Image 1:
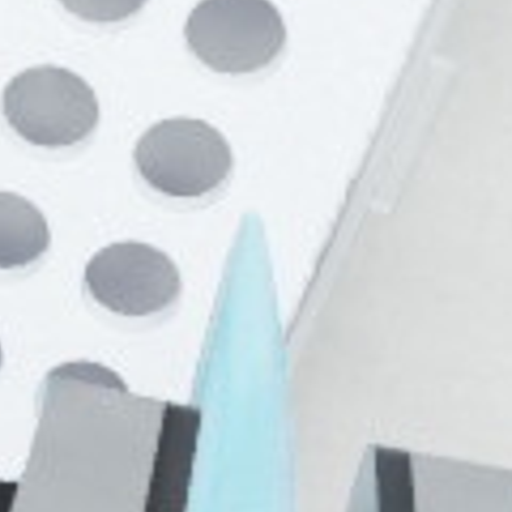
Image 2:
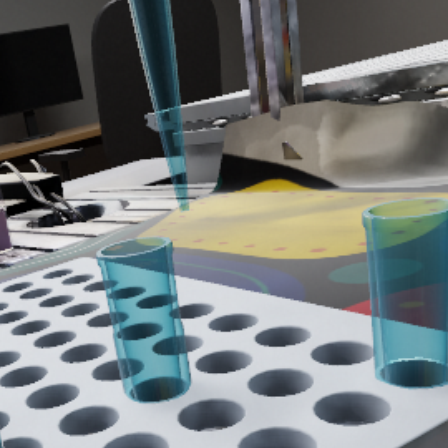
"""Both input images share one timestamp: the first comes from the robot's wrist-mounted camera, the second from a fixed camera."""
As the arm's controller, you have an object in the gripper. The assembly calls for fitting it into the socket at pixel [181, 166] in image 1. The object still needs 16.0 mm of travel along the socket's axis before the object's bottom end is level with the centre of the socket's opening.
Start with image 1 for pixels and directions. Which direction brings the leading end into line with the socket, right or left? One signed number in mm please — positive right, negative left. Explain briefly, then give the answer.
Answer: Leading end at (251, 220), socket at (181, 166)
Gap along the axis ≈ 16.0 mm
Pushed straight in, it lands at (254, 144)
Its miss has a component of 71.1 px right
Scale that way ≈ 13.55 px/mm
Offset = 71.1 / 13.55 = 5.2 mm
So: -5.2
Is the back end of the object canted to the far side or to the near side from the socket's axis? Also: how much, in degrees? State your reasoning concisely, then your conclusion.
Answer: Leading end at (251, 220)
30 mm back along its center line: (239, 403)
If it were straight, that would be at (243, 404)
The difference has a component of 0.5 px to the near side
At about 15.83 px/mm, that's 0.5 / 15.83 = 0.0 mm
Its back end leans asin(0.0 / 30) = 0° that way
So: 0 degrees
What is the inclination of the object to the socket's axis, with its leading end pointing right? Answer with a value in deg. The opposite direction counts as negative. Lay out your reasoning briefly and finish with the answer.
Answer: Leading end at (251, 220)
30 mm back along its center line: (239, 403)
If it were straight, that would be at (243, 404)
The difference has a component of 4.7 px left
At about 17.42 px/mm, that's 4.7 / 17.42 = 0.3 mm
Its back end leans asin(0.3 / 30) = 1° that way, so its leading end points right
So: 1
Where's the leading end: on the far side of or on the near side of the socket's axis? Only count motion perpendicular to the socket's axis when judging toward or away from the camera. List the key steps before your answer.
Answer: Image 1: leading end at (251, 220), socket at (181, 166)
Image 2: leading end at (184, 210), socket at (191, 310)
Let g be the gap along the axis, d the offset away from image 1's camera, and s the offset to the right in image 1
s ≈ 5.2 mm
In image 1 it looks 3.1 mm out along the axis: 0.33 g + 0.94 d - 0.04 s = 3.1
In image 2 it looks 16.9 mm out along the axis: 0.95 g - 0.2 d + 0.25 s = 16.9
Solving: g = 16.0 mm, d = -2.1 mm
So: Near side
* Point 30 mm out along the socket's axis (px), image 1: (162, 324)
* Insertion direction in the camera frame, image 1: [0.00, -0.35, 0.94]
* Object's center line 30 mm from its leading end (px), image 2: (153, 22)
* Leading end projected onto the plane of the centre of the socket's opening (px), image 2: (199, 299)
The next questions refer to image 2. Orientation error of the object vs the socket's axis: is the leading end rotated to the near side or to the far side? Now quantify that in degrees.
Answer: 0 degrees
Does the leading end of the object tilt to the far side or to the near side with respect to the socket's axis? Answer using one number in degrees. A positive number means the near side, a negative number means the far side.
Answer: 0
